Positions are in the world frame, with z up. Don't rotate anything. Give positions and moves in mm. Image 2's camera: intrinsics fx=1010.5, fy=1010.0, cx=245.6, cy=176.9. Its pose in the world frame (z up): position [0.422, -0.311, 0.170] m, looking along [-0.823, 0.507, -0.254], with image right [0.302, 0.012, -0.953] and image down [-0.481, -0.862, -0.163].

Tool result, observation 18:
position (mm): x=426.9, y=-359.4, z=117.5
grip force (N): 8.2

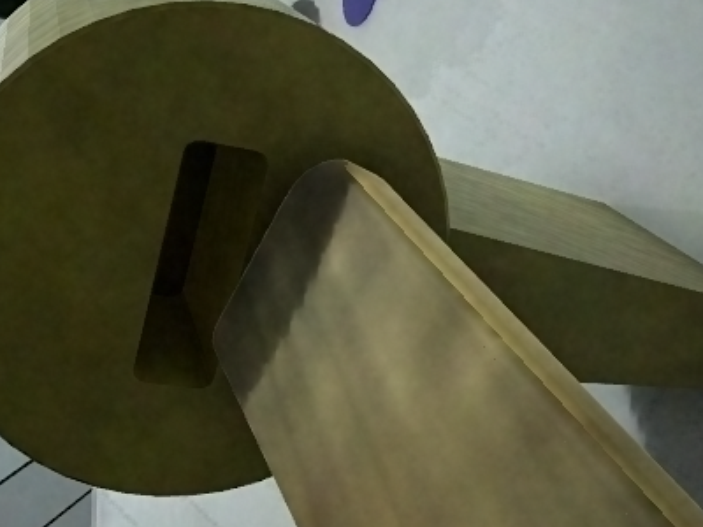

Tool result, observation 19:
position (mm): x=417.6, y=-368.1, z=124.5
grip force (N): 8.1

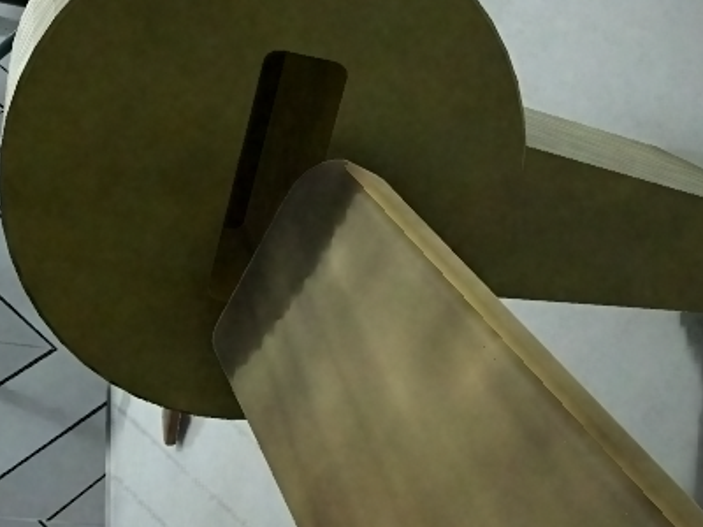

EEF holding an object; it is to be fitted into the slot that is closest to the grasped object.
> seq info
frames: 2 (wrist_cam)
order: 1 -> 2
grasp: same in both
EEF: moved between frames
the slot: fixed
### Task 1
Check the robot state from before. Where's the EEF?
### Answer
x=417.6, y=-368.1, z=124.5
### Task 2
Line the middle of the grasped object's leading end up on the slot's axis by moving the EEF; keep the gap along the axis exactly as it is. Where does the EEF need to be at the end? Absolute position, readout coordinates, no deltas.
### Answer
x=421.9, y=-364.1, z=125.8
